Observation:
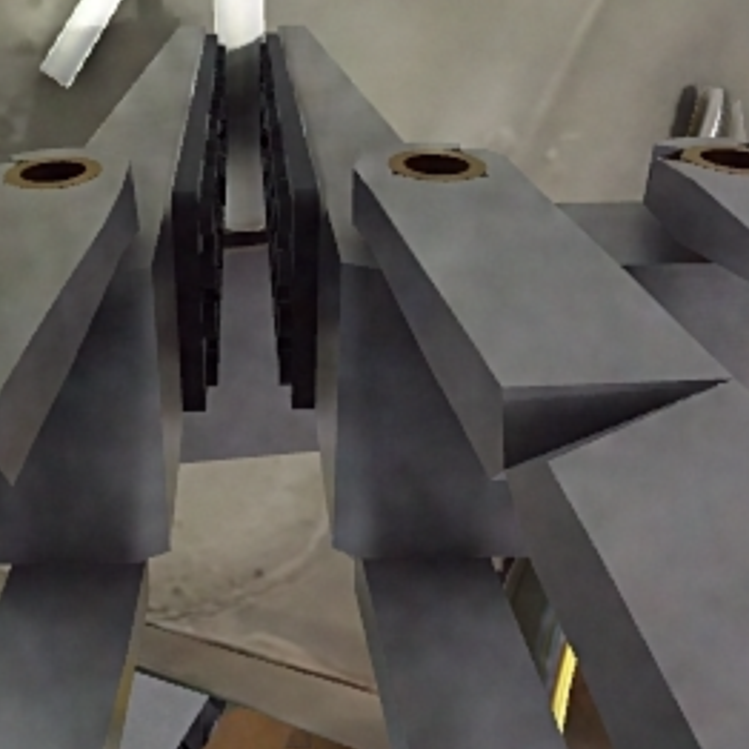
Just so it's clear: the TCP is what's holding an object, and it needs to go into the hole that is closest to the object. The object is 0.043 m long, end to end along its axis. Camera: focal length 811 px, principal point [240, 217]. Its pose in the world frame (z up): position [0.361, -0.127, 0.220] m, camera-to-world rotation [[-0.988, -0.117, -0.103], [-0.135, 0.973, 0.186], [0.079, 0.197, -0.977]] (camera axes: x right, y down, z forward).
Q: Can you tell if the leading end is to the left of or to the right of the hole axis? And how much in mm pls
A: 0.5 mm right
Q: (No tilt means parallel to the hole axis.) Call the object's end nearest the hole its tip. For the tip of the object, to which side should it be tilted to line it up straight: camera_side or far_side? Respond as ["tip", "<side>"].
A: ["tip", "camera_side"]
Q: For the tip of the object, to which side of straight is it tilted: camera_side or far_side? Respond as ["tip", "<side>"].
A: ["tip", "far_side"]
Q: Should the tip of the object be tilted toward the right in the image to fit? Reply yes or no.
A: yes
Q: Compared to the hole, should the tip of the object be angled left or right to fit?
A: Right.
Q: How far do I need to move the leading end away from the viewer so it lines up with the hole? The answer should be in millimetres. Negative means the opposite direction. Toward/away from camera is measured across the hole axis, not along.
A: 4.2
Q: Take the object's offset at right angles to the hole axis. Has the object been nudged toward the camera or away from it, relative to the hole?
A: Toward it
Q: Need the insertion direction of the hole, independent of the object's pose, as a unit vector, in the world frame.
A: [-0.22, 0.97, 0.00]
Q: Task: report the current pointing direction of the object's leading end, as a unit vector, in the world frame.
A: [-0.18, 0.97, -0.15]
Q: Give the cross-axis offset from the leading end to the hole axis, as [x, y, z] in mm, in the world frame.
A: [0.2, 0.1, -4.3]
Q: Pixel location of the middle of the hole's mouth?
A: [244, 238]
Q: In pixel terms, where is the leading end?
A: [246, 225]
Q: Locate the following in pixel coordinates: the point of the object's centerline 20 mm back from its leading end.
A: [242, 111]
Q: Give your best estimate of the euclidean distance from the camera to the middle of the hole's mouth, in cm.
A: 14.5 cm
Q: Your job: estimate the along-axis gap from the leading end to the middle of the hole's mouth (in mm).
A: 3.4
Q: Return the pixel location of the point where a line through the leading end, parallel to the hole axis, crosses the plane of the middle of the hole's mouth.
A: [247, 244]
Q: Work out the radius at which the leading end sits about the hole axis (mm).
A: 4.3
